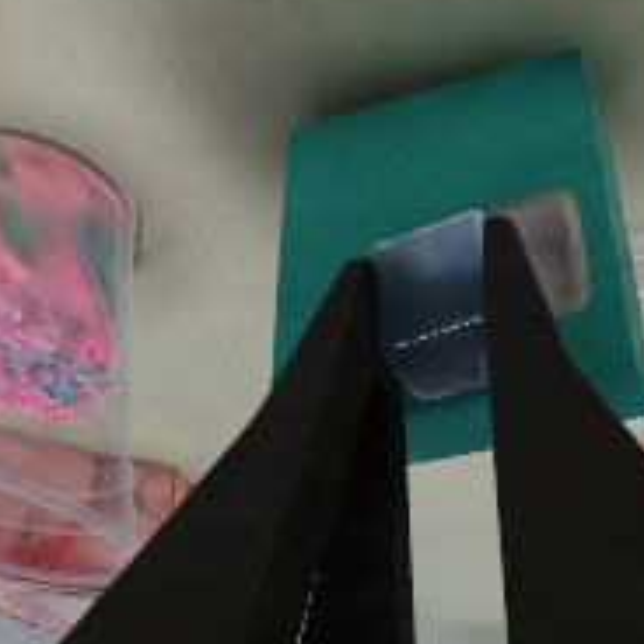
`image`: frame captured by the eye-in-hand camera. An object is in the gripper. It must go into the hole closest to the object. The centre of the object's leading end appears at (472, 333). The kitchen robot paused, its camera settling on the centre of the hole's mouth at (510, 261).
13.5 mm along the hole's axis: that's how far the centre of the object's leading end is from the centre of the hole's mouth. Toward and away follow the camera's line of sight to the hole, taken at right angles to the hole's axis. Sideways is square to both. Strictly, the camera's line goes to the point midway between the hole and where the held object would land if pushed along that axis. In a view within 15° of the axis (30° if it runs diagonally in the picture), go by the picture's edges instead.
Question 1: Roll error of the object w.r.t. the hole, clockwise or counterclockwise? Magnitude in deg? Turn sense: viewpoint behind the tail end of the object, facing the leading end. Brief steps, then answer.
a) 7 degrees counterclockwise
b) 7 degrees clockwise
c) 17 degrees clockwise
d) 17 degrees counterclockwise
Across its leading end, its midline runs from (413, 352) to (533, 313)
Matched to the hole, that would run from (412, 346) to (534, 320)
So it's rolled about 7° counterclockwise
So: a

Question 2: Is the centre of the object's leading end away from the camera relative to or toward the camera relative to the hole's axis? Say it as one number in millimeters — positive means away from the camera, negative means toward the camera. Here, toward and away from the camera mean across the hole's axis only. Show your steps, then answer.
Leading end at (472, 333), hole at (510, 261)
Gap along the axis ≈ 13.5 mm
Pushed straight in, it lands at (502, 372)
Its miss has a component of 88.1 px toward the camera
Scale that way ≈ 5.17 px/mm
Offset = 88.1 / 5.17 = 17.0 mm
So: -17.0

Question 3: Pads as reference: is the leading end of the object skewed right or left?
Right

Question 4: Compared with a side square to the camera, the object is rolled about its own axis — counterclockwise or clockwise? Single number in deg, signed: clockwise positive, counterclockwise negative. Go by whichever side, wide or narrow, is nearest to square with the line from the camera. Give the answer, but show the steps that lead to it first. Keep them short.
Across its leading end, its midline runs from (413, 352) to (533, 313)
Square to the camera, that would run from (421, 372) to (523, 295)
So it's rolled about 22° clockwise
So: 22
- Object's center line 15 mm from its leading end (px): (437, 287)
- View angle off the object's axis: 31 degrees
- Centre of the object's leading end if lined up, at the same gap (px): (483, 217)
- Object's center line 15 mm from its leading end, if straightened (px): (434, 282)
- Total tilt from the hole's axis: 4 degrees
